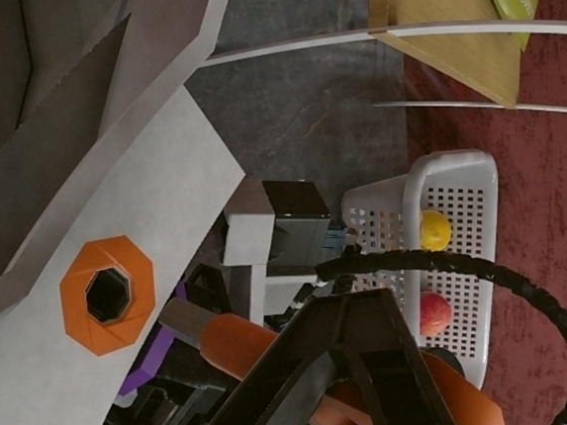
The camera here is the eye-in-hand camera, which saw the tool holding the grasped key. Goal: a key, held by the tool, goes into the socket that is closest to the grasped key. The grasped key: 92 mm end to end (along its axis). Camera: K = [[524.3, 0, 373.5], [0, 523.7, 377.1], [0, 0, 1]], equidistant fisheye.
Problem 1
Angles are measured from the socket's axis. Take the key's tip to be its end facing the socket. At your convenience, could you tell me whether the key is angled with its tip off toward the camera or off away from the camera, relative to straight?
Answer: Away

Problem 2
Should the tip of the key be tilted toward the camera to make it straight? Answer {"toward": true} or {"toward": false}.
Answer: {"toward": true}

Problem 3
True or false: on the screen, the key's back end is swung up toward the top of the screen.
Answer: False

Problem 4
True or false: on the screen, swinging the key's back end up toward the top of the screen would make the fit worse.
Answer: False

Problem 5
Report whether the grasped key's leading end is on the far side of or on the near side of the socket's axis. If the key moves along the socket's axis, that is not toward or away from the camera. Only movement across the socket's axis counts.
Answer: far side

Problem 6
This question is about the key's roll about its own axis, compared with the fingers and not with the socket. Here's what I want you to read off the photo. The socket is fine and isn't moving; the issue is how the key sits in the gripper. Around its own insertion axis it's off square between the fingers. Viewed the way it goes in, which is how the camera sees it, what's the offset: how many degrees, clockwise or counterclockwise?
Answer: 7 degrees counterclockwise

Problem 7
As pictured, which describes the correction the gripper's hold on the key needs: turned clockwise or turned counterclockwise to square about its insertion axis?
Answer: It needs to be turned clockwise.
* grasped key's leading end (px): (169, 313)
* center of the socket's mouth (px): (110, 295)
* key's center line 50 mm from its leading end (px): (305, 379)
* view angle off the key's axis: 37°
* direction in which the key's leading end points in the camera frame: [-0.80, -0.34, 0.50]
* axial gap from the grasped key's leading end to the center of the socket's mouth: 18.2 mm
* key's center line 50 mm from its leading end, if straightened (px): (326, 347)
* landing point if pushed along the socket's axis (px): (130, 305)
